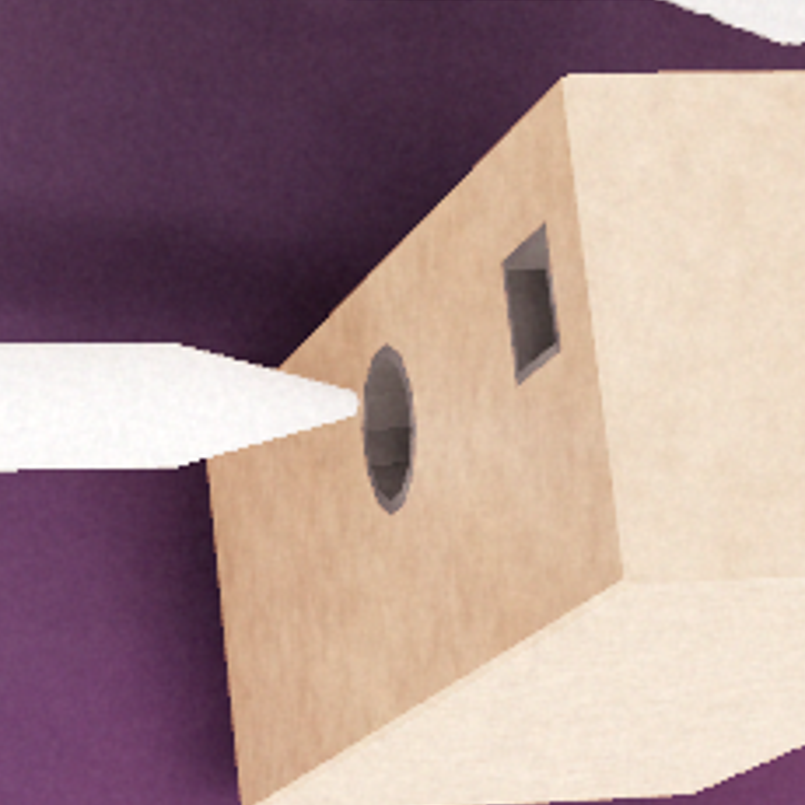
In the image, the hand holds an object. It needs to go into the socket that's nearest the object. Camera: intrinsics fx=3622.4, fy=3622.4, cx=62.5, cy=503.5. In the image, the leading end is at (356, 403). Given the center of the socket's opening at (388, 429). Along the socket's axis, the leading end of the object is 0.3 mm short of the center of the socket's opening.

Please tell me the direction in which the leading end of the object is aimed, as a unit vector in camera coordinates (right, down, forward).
[0.89, -0.02, 0.46]
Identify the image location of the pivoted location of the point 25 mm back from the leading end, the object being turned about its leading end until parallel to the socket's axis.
(17, 413)
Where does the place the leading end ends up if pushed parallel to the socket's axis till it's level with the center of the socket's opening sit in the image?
(359, 403)
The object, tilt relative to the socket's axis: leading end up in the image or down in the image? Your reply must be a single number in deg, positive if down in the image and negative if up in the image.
1
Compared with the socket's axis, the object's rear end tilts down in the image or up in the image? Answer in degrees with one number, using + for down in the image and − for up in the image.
-1
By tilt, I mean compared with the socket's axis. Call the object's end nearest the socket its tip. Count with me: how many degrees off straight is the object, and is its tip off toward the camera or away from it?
14 degrees, away from the camera.
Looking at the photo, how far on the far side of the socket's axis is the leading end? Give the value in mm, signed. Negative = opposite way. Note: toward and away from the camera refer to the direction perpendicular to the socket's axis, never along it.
6.4
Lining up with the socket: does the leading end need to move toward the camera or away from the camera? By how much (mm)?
Toward, 6.4 mm
